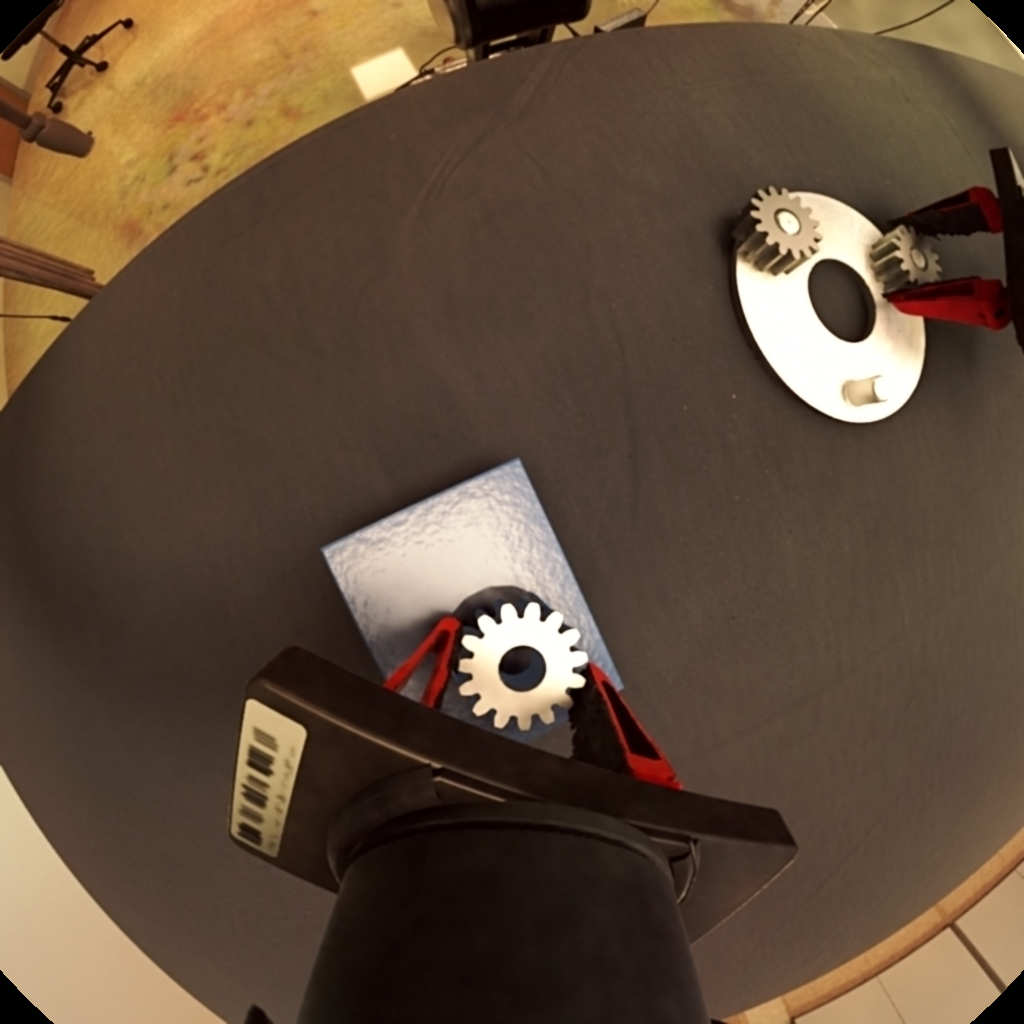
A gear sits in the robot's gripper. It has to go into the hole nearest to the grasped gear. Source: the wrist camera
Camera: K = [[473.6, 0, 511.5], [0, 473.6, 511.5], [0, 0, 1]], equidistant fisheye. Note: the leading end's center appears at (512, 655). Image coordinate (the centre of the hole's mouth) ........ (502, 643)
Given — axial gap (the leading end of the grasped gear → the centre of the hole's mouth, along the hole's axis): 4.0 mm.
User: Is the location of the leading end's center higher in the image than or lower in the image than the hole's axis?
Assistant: lower
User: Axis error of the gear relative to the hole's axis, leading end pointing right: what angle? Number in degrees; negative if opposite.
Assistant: 4
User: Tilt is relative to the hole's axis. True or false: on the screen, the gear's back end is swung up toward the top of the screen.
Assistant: True
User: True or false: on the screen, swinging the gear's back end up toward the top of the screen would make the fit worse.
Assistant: True
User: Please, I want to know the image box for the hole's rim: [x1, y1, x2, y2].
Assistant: [443, 585, 560, 699]
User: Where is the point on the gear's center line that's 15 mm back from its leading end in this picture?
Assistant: (518, 662)
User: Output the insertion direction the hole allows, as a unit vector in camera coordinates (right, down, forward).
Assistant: [-0.19, 0.08, 0.98]
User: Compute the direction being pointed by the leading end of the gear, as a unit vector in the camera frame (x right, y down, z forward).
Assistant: [-0.12, 0.13, 0.98]
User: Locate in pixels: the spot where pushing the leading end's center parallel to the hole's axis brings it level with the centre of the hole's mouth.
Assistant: (510, 652)
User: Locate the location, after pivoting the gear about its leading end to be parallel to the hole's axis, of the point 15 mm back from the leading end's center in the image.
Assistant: (521, 664)
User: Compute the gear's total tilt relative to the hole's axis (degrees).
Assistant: 5
